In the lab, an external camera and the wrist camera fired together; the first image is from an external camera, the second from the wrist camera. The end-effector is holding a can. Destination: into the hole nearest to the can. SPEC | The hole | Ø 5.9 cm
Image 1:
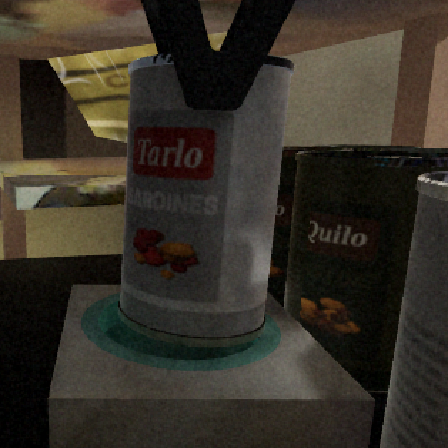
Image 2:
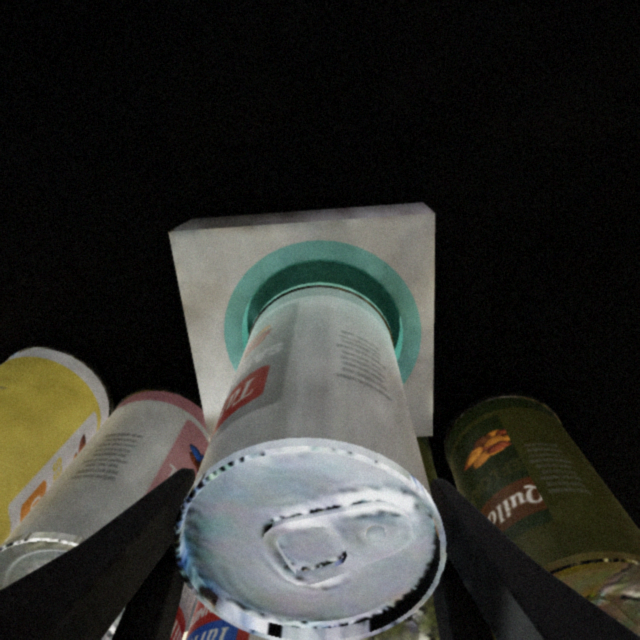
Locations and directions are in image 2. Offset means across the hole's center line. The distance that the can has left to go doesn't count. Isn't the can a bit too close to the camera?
No
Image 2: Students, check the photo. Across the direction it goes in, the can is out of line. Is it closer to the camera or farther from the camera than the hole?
Farther
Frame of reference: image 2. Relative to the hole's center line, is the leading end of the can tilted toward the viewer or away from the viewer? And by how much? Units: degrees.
2° toward
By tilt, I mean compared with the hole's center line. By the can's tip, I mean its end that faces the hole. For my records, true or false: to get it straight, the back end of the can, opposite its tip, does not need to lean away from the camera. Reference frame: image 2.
True
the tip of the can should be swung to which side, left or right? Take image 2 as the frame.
right
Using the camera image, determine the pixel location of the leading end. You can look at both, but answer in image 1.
(189, 315)
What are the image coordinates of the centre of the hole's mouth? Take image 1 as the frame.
(177, 320)
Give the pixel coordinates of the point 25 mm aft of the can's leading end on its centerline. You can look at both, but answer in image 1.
(194, 249)
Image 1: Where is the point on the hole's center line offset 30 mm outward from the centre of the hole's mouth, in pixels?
(180, 243)
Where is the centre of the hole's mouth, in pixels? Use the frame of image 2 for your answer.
(321, 337)
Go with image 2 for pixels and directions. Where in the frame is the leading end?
(320, 351)
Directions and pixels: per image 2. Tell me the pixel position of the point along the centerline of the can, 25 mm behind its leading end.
(318, 387)
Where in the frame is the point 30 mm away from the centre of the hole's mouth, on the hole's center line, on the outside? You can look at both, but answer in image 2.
(316, 377)
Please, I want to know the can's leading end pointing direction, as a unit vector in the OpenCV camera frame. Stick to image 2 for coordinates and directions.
[0.03, -0.40, 0.92]
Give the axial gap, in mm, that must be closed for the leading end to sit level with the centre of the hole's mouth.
2.5 mm
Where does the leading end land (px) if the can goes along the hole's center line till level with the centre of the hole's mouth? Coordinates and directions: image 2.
(320, 348)
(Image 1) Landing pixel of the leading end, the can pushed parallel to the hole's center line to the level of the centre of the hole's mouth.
(189, 321)
